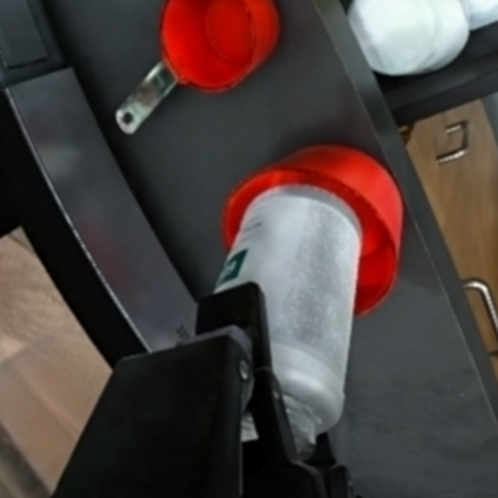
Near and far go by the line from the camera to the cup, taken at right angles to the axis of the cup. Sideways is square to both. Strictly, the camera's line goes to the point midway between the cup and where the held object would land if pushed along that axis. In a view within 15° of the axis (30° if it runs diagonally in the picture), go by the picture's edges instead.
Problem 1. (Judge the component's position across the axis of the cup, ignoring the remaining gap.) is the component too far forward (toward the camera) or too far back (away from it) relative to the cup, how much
too far forward, 22.5 mm
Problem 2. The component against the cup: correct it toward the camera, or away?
away
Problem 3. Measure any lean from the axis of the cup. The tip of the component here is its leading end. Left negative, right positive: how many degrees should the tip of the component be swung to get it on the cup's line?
14°
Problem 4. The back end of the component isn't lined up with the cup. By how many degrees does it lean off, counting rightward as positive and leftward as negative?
+14°
